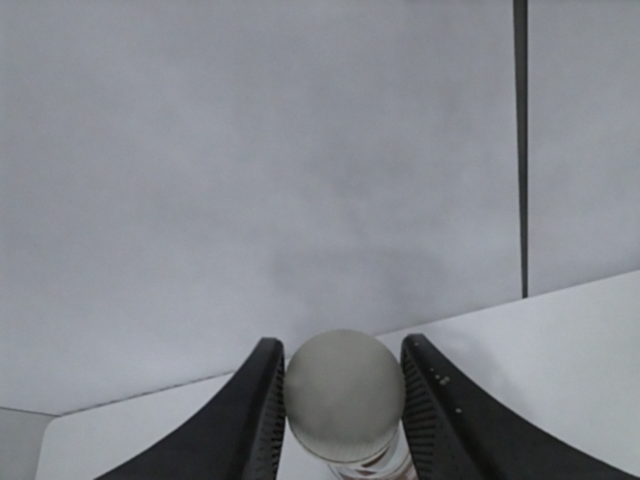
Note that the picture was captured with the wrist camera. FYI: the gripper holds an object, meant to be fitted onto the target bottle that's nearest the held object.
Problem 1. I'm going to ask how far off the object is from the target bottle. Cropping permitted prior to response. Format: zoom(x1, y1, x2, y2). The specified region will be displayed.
zoom(280, 300, 460, 480)
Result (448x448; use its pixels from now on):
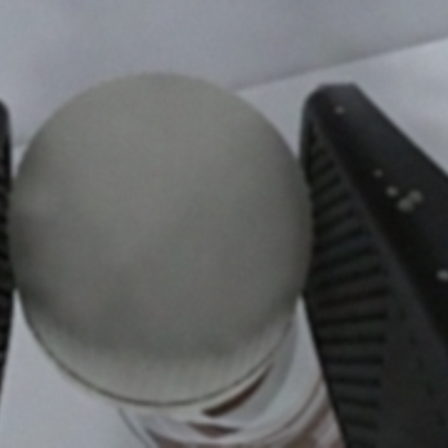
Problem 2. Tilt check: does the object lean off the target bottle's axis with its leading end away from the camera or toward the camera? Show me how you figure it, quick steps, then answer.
Leading end at (156, 261)
10 mm back along its center line: (158, 224)
If it were straight, that would be at (124, 247)
The difference has a component of 22.1 px toward the camera
At about 8.92 px/mm, that's 22.1 / 8.92 = 2.5 mm
Its back end leans asin(2.5 / 10) = 14° that way, so its leading end points away from the camera
Answer: away
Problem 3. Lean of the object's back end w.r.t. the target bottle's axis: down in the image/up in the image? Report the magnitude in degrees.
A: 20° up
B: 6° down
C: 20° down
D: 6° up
A
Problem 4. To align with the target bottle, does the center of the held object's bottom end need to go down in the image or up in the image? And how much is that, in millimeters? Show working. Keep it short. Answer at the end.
Leading end at (156, 261), target bottle at (191, 318)
Gap along the axis ≈ 9.5 mm
Pushed straight on, it lands at (183, 273)
Its miss has a component of 39.4 px up in the image
Scale that way ≈ 9.03 px/mm
Offset = 39.4 / 9.03 = 4.4 mm
Answer: down, 4.4 mm
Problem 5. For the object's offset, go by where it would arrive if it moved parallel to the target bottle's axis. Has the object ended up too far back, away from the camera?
Yes
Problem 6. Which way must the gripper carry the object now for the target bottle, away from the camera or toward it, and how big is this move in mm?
Toward the camera, 2.5 mm.
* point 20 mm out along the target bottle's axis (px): (129, 297)
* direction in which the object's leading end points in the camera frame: [0.02, 0.67, 0.74]
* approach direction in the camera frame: [0.38, 0.46, 0.80]
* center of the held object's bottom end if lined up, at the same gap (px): (164, 309)
